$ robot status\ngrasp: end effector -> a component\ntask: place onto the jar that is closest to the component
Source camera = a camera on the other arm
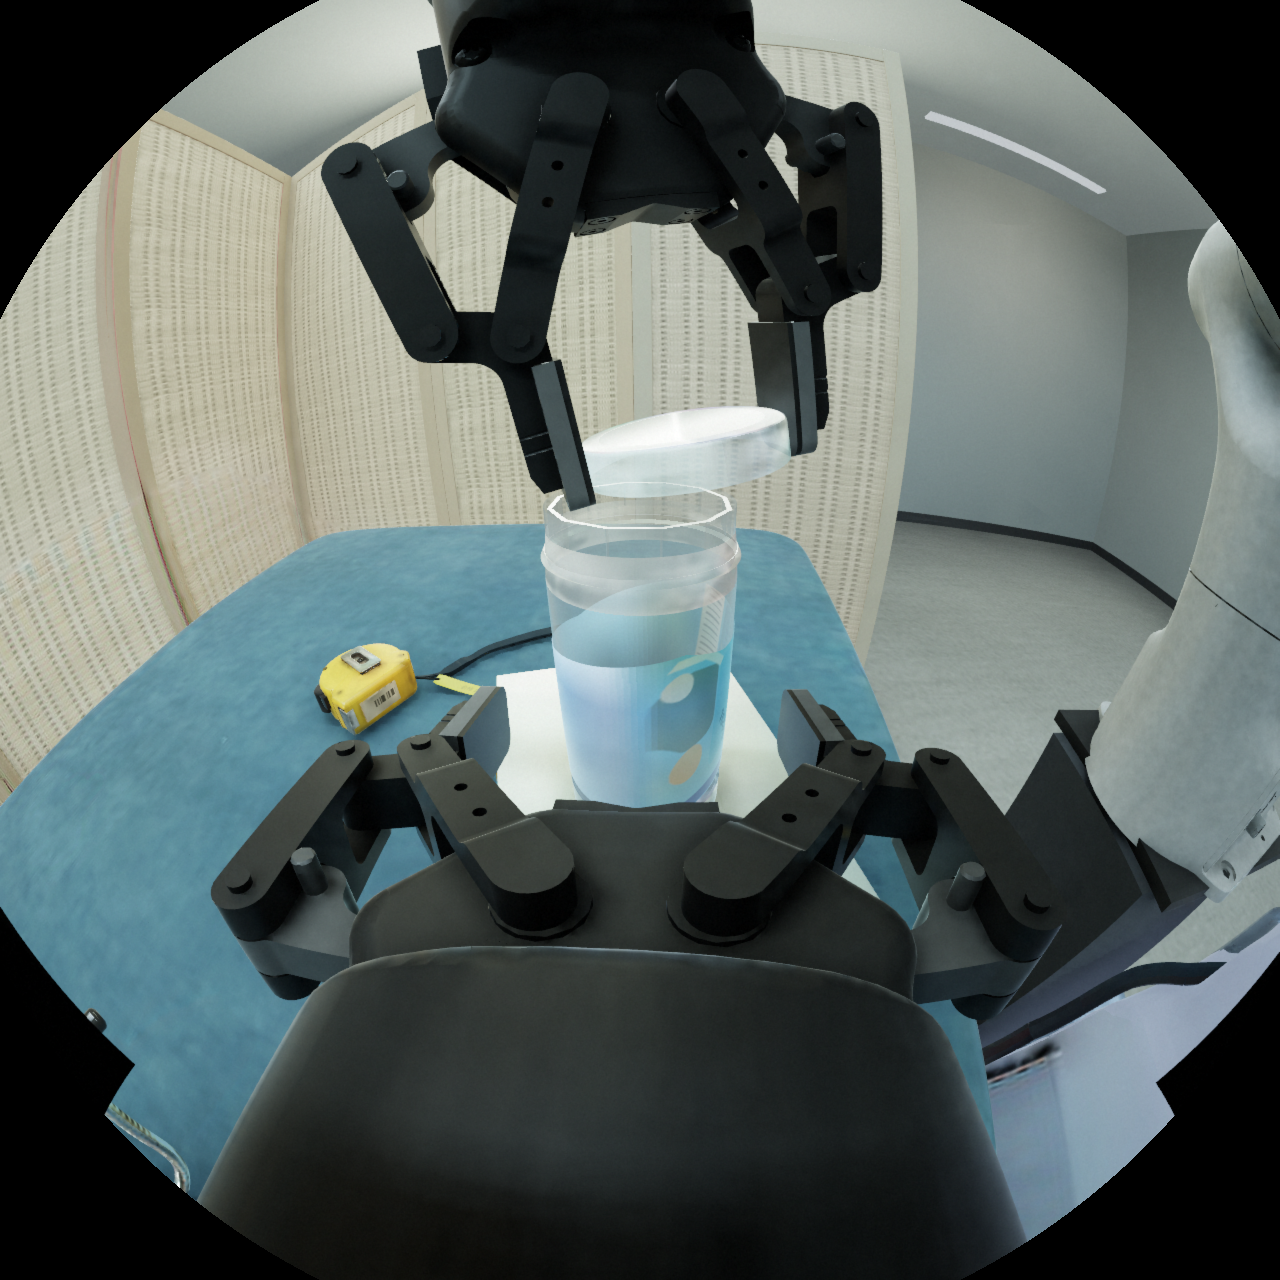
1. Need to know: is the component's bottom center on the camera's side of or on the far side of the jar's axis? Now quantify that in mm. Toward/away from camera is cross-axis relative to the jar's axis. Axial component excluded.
4.7 mm to the far side
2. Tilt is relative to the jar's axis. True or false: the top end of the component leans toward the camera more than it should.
True
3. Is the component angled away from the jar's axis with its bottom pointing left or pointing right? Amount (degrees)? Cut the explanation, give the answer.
10 degrees right
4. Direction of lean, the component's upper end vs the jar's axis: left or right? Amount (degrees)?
10 degrees left
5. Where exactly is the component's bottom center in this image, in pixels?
[688, 462]
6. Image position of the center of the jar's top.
[639, 500]
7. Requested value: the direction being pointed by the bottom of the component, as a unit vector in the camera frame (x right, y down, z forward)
[0.19, 0.82, 0.55]
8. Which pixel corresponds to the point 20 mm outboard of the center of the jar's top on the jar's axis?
[637, 427]
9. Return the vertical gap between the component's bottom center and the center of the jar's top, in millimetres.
9.7
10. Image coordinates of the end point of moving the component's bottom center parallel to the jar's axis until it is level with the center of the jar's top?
[687, 497]
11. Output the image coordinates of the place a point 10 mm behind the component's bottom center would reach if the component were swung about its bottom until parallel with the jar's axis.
[688, 426]
